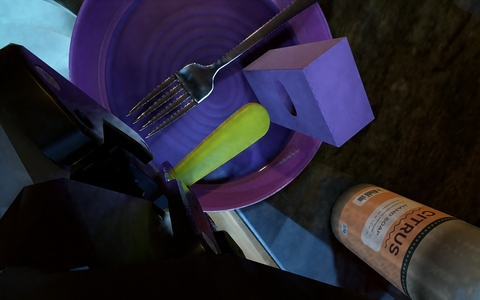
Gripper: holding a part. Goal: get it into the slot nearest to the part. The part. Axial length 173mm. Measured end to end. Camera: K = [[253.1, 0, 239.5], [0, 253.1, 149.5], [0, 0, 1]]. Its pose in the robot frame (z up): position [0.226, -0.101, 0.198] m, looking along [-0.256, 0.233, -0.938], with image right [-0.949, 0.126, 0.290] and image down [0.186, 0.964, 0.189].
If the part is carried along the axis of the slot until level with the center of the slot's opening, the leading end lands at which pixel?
(283, 98)
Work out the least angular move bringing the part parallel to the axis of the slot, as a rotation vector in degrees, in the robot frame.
[0, 0, -1]
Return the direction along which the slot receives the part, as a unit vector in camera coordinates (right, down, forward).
[0.79, -0.60, 0.12]
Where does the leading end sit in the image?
(266, 110)
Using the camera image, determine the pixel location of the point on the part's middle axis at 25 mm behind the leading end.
(234, 135)
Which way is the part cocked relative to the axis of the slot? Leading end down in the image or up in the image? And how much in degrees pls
1° up
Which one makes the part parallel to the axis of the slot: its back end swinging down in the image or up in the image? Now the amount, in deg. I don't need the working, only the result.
1° up
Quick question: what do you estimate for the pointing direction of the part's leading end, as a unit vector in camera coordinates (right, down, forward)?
[0.78, -0.61, 0.11]
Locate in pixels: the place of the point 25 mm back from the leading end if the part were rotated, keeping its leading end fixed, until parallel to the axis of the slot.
(234, 135)
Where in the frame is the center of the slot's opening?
(285, 98)
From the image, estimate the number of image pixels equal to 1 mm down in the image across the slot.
1.6
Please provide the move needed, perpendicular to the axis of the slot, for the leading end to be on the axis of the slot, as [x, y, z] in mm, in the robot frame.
[-0.1, 0.2, 2.0]
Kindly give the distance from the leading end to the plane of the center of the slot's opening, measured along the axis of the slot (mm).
13.7
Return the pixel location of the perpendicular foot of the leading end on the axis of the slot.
(268, 111)
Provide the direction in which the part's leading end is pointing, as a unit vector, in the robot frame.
[-0.89, -0.46, 0.00]
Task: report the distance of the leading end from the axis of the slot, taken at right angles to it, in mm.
2.0
